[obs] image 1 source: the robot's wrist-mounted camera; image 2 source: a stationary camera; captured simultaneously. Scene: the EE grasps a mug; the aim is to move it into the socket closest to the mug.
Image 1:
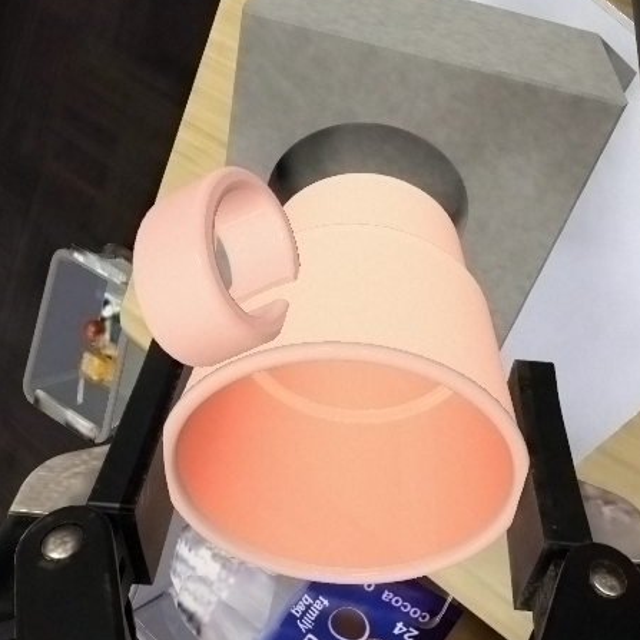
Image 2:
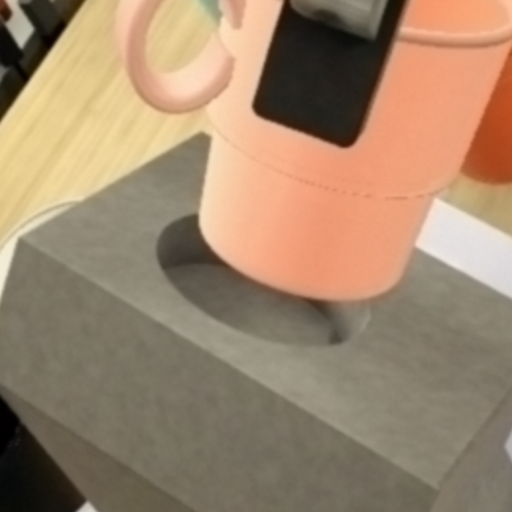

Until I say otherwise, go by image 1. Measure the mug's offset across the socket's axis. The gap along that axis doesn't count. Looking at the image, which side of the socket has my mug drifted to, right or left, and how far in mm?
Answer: Right, 1 mm

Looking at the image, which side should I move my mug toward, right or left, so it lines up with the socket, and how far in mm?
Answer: Left, 1 mm

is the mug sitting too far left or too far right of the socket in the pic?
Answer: too far right

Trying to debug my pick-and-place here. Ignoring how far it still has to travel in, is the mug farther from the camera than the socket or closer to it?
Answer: Farther

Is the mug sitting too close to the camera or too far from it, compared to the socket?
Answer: Too far

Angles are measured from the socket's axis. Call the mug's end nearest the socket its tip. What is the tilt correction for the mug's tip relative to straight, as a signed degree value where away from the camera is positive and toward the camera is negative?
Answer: -5°

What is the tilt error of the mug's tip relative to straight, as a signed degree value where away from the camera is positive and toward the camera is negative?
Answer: +5°
